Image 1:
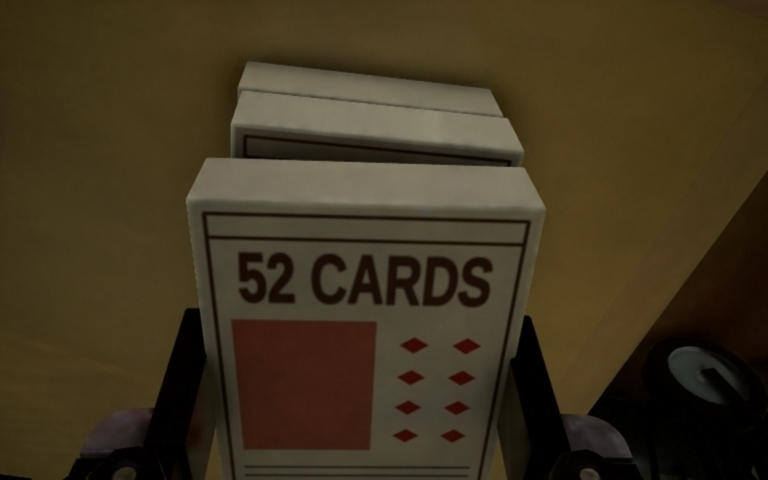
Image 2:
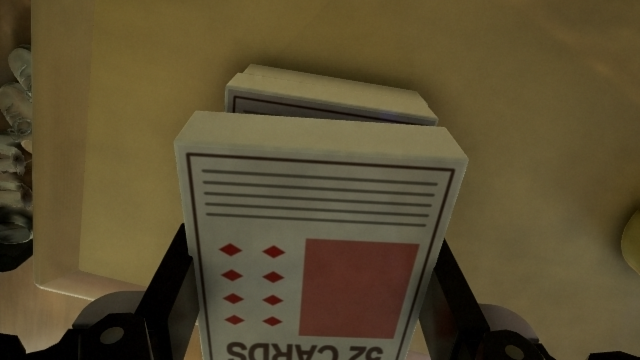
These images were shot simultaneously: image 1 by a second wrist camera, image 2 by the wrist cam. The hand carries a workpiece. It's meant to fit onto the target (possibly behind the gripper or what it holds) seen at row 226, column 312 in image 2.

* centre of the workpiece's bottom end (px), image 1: [361, 332]
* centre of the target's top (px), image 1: [359, 294]
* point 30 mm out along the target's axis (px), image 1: [362, 383]
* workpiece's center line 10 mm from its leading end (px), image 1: [361, 361]
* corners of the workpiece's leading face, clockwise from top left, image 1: [205, 156], [525, 166], [472, 459], [237, 457]
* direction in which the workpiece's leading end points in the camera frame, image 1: [-0.03, -0.52, 0.85]
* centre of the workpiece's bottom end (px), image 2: [311, 250]
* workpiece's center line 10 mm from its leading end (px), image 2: [311, 272]
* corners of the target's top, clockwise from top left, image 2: [223, 83], [441, 117], [374, 326], [214, 308]
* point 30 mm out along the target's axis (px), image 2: [310, 286]
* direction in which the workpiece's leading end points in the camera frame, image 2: [-0.02, -0.52, 0.85]
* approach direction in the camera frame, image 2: [0.00, -0.46, 0.89]
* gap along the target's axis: 13.9 mm
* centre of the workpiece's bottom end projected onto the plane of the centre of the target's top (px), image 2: [312, 225]
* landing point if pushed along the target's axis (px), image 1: [359, 295]
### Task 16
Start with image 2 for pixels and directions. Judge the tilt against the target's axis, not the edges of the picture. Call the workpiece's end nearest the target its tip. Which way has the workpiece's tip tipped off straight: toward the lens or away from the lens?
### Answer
Toward the lens, by 4°.
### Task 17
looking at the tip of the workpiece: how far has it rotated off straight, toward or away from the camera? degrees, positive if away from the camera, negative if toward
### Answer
-4°
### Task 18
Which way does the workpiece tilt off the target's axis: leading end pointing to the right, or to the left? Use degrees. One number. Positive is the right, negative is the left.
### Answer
-1
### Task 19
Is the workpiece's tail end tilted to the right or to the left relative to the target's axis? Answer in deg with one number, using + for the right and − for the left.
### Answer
+1
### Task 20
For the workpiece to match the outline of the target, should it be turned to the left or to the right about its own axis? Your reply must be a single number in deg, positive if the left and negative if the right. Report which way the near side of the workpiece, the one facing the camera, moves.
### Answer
-5
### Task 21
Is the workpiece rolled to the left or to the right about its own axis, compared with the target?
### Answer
left
